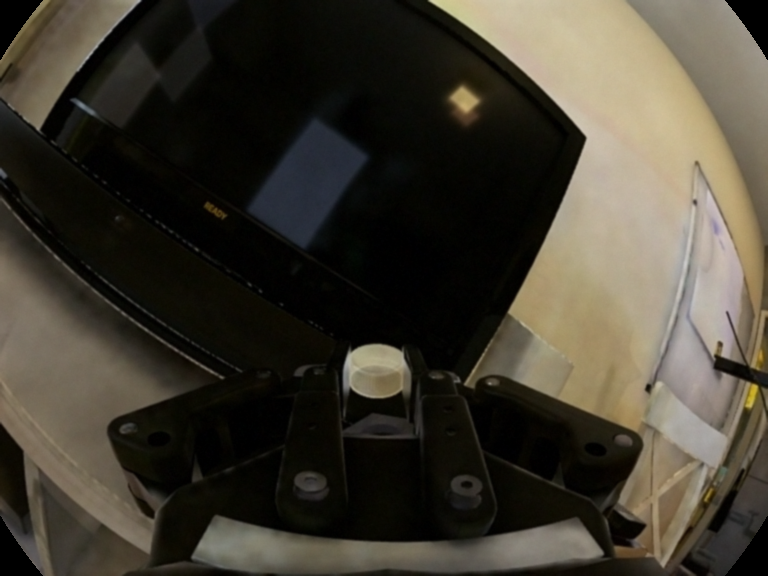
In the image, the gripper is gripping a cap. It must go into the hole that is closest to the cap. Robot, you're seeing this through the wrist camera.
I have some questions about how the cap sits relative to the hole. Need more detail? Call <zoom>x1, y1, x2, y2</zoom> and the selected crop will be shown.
<zoom>260, 310, 470, 520</zoom>
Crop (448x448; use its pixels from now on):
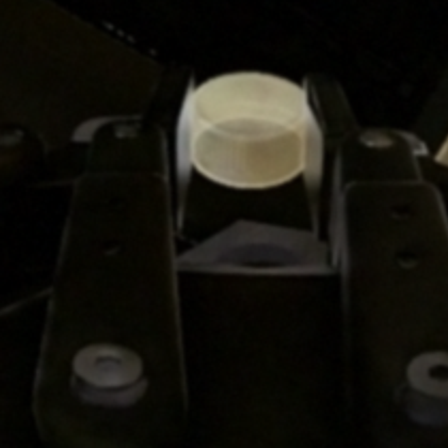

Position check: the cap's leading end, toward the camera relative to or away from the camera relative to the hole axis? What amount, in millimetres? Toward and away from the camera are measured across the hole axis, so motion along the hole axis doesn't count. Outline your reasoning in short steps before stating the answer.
Leading end at x=249, y=149, hole at x=257, y=278
Gap along the axis ≈ 49.6 mm
Pushed straight in, it lands at x=261, y=296
Its miss has a component of 18.3 px toward the camera
Scale that way ≈ 2.65 px/mm
Offset = 18.3 / 2.65 = 6.9 mm
Answer: Toward, 6.9 mm

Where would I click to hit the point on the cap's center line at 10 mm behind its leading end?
x=250, y=113

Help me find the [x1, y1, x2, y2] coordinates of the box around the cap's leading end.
[189, 116, 309, 188]

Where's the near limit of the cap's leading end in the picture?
x=252, y=188

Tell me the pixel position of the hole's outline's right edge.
x=309, y=273

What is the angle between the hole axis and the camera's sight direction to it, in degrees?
43°

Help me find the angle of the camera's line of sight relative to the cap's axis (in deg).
53°
